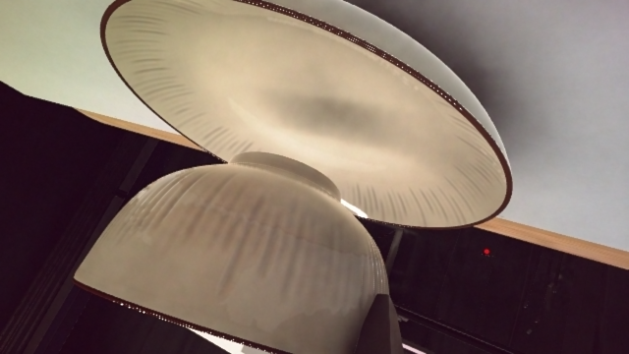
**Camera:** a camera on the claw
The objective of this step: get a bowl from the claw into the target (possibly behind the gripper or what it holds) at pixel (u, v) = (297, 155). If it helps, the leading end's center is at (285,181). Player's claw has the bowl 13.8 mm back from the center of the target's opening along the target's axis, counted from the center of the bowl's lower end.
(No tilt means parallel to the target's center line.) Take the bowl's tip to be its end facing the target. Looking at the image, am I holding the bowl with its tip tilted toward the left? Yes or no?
Yes
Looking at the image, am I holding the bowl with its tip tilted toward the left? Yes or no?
Yes
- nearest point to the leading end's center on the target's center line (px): (286,181)
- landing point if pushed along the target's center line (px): (296,156)
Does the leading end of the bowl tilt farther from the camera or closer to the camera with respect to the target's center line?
farther
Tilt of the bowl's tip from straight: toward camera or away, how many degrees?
Away, 8°
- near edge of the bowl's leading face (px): (295,158)
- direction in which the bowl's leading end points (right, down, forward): [0.27, -0.87, 0.40]
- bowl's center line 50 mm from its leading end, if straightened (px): (240,285)
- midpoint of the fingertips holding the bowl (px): (375,299)
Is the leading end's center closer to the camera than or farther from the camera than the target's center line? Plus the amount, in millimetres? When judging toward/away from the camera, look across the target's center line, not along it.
farther, 1.3 mm
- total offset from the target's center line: 1.3 mm
